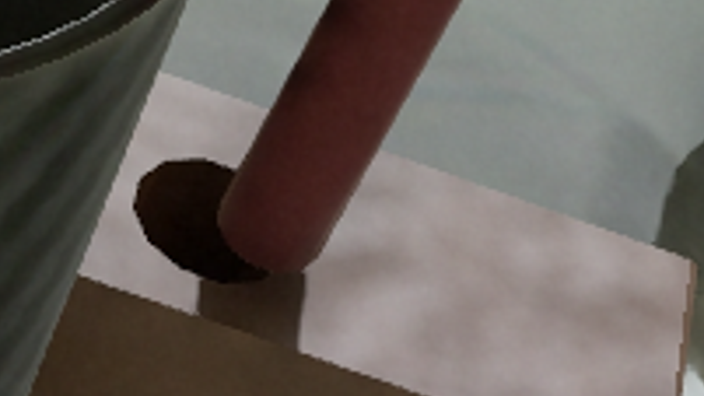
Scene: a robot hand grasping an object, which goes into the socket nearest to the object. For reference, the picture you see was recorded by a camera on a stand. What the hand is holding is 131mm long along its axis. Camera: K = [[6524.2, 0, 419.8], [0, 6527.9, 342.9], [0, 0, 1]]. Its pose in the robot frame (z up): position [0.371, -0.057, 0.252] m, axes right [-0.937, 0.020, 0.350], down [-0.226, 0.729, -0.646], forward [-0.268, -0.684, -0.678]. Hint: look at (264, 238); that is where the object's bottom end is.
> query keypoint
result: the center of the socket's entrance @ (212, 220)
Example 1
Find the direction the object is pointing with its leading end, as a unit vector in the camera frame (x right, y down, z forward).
[-0.37, 0.63, 0.68]
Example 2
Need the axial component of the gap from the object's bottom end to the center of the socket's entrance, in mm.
1.2 mm
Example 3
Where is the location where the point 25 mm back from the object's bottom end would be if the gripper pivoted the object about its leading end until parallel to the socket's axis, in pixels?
(374, 21)
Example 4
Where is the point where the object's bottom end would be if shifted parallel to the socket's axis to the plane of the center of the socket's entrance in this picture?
(259, 248)
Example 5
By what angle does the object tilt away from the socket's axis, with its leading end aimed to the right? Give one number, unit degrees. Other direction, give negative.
-1
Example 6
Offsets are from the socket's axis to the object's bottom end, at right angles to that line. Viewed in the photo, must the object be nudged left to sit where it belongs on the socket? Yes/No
Yes
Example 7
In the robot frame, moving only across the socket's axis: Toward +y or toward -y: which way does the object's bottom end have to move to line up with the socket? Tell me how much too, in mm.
-y, 1.8 mm
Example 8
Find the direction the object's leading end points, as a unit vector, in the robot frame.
[0.02, -0.02, -1.00]
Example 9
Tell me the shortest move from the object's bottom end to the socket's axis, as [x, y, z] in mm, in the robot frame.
[3.9, -1.8, 0.0]
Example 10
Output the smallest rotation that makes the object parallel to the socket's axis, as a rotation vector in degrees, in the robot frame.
[1, 1, 0]
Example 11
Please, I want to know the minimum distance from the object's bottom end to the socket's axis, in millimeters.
4.3 mm
